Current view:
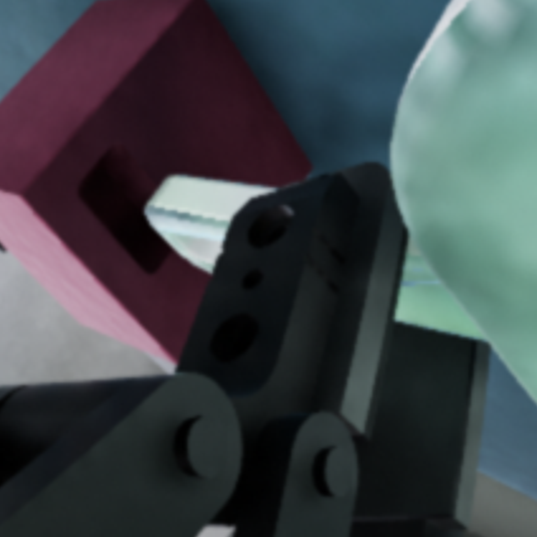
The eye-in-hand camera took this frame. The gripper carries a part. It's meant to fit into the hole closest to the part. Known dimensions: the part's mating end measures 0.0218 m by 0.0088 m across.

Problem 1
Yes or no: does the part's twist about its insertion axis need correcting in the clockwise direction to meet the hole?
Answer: Yes
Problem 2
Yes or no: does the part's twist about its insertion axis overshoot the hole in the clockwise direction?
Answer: No
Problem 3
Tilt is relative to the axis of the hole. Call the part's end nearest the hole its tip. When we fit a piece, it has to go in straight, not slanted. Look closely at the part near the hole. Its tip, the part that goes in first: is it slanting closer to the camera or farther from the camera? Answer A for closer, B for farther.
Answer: B
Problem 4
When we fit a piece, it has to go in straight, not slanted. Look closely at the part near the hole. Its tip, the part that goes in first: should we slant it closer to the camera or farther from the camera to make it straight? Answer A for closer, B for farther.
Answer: A
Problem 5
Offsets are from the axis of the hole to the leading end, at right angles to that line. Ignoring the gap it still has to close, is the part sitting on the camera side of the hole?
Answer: No
